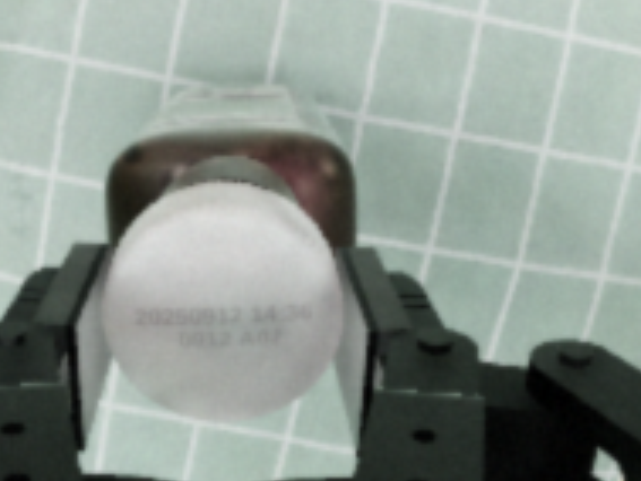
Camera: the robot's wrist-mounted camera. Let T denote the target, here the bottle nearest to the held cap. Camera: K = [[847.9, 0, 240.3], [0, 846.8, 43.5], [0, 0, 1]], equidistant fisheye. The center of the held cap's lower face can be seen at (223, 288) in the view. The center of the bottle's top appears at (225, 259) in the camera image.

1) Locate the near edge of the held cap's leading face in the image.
(237, 181)
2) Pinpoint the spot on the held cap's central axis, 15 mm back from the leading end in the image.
(222, 323)
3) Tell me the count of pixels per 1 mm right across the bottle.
4.9
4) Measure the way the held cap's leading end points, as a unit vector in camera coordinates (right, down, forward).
[-0.01, -0.11, 0.99]
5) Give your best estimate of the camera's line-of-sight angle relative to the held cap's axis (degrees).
23 deg
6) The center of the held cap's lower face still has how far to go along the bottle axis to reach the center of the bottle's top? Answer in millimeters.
17.4 mm
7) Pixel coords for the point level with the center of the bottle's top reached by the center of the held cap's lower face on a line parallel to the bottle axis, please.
(226, 261)
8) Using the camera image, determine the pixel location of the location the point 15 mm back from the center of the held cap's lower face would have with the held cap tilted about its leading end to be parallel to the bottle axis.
(220, 317)
